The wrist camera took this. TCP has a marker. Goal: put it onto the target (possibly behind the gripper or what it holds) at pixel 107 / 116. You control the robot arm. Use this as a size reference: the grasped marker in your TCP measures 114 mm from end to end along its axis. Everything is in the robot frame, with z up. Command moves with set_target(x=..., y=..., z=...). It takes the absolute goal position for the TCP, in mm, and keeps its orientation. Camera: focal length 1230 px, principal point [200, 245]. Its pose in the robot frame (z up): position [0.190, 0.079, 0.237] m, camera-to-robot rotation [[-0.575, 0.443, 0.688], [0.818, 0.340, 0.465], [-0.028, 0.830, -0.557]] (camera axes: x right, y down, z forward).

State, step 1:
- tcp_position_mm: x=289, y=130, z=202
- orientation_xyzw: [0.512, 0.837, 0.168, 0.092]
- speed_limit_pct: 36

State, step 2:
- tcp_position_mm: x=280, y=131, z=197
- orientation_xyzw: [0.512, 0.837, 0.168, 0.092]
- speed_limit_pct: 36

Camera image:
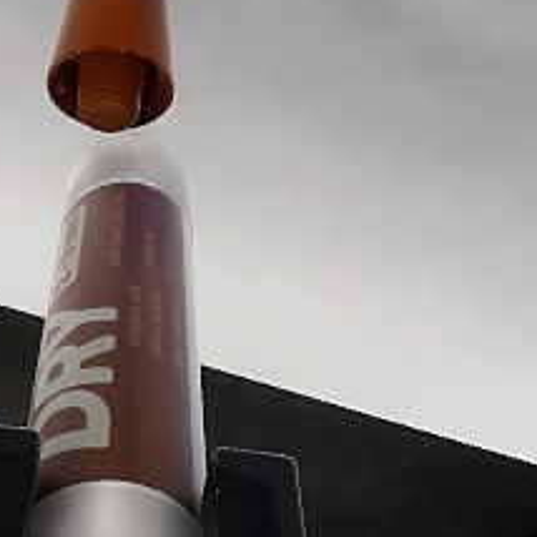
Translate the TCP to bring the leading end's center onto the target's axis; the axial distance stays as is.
set_target(x=278, y=126, z=197)
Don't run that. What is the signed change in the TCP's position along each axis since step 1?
x=-9, y=1, z=-5
